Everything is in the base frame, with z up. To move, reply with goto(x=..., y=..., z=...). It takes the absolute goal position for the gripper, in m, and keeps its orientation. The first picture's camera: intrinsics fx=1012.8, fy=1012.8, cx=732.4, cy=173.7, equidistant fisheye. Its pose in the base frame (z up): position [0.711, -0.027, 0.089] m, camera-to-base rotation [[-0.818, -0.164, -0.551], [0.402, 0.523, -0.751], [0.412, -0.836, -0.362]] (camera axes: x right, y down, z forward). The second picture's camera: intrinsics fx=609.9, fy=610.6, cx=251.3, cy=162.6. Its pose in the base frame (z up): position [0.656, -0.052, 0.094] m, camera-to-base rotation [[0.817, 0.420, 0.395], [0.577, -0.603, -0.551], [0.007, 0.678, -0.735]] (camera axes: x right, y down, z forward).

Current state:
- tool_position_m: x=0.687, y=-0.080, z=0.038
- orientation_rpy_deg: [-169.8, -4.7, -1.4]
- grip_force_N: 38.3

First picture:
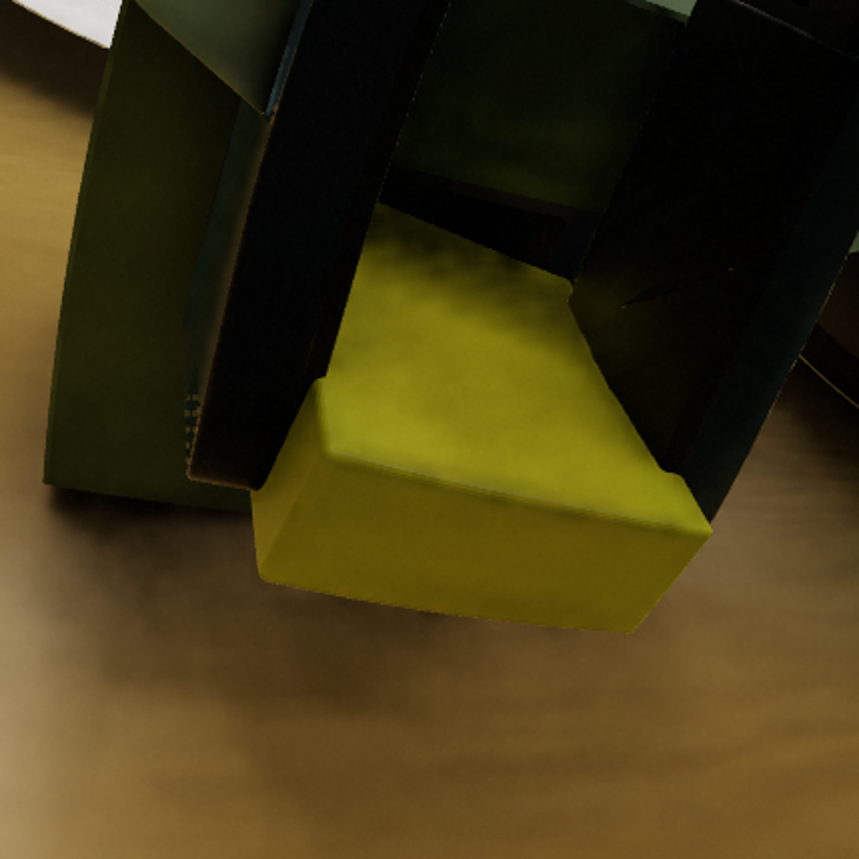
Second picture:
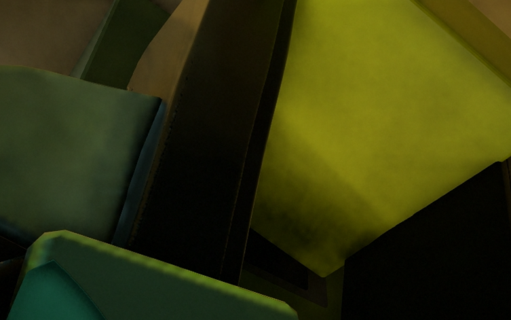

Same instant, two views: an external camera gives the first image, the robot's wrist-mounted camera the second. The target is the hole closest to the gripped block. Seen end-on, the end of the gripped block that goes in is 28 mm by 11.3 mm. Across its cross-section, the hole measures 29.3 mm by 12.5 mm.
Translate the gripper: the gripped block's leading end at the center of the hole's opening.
goto(x=0.687, y=-0.085, z=0.038)
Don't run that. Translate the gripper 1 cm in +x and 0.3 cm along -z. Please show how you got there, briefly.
Now at x=0.687, y=-0.080, z=0.038
Move by x=0.010, y=0.000, z=-0.003
x: 0.687 + 0.010 = 0.697
y: -0.080 + 0.000 = -0.080
z: 0.038 - 0.003 = 0.035
So: goto(x=0.697, y=-0.080, z=0.035)
